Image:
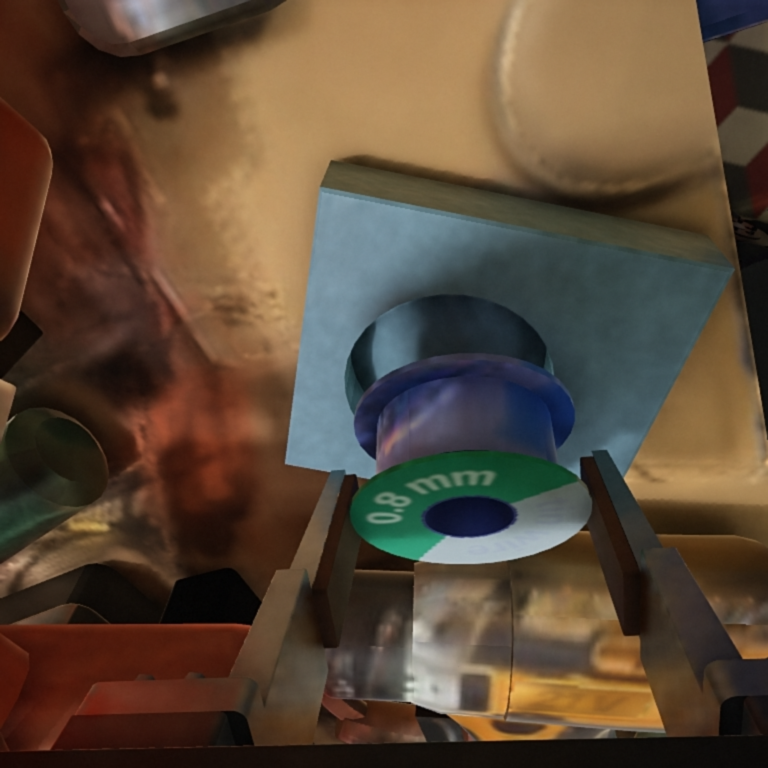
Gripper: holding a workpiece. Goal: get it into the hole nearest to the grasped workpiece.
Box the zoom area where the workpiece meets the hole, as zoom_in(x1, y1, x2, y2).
zoom_in(170, 210, 620, 660)
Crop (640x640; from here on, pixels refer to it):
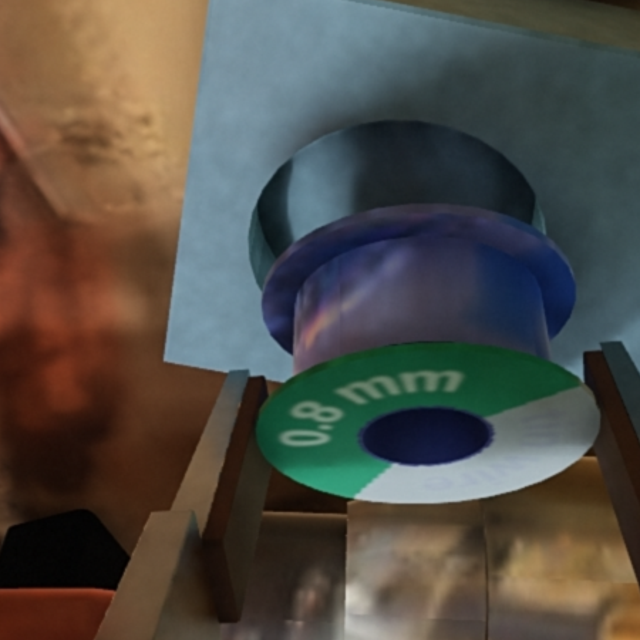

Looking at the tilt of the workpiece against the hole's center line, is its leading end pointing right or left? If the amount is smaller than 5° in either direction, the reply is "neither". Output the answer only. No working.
neither

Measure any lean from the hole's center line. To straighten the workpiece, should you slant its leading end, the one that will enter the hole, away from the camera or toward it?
away

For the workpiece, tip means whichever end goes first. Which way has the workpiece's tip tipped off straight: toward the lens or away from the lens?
Toward the lens, by 18°.
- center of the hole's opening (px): x=395, y=251
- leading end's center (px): x=416, y=301
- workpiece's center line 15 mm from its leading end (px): x=421, y=373
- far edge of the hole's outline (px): x=399, y=362
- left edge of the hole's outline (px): x=248, y=256
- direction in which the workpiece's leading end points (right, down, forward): [0.01, -0.80, 0.60]
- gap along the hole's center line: 17.2 mm
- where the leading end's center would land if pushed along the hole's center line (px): x=413, y=247
